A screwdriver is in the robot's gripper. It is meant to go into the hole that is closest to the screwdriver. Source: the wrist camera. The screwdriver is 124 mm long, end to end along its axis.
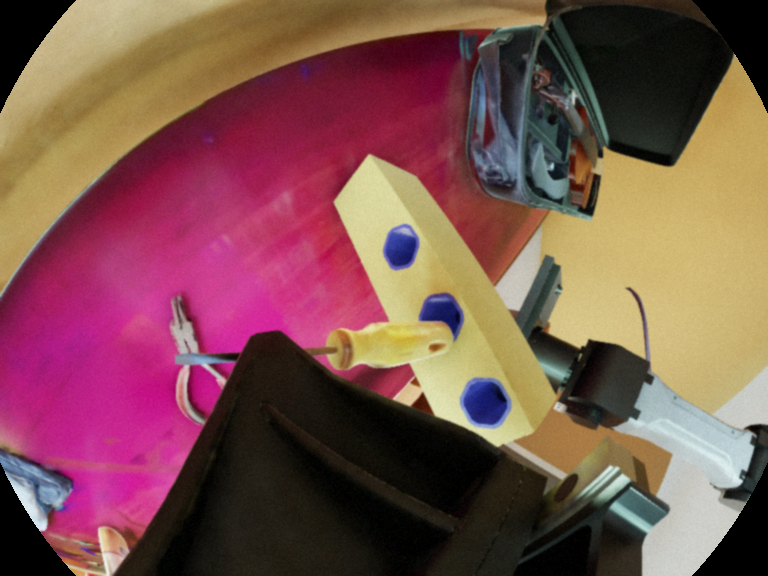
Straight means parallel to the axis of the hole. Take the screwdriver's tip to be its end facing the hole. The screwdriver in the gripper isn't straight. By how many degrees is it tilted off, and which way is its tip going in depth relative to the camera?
2°, tip toward the camera
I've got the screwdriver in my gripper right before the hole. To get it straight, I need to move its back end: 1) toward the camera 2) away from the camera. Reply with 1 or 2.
1
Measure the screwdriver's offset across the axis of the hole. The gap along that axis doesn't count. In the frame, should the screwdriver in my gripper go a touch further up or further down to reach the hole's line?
up
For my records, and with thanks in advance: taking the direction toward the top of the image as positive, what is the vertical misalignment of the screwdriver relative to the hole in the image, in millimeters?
-10 mm
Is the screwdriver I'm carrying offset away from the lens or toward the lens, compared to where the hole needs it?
It's offset toward the lens.
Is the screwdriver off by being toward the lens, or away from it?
Toward the lens, 2 mm.
